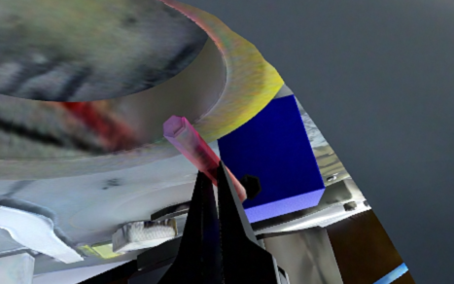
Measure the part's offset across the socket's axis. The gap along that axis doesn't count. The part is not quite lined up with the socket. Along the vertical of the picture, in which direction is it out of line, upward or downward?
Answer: Downward

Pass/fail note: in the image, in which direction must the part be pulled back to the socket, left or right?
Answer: Right

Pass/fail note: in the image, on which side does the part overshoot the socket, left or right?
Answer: Left

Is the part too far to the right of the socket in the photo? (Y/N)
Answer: N

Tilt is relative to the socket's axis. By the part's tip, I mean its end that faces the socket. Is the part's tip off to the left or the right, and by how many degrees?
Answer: The right, 9°

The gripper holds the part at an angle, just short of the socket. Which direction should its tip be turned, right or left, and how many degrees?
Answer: Left, 9 degrees

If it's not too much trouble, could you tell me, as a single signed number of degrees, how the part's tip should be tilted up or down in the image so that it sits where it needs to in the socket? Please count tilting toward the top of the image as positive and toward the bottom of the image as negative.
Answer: +6°

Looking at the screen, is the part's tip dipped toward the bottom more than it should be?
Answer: Yes

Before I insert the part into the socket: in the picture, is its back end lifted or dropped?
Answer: Lifted
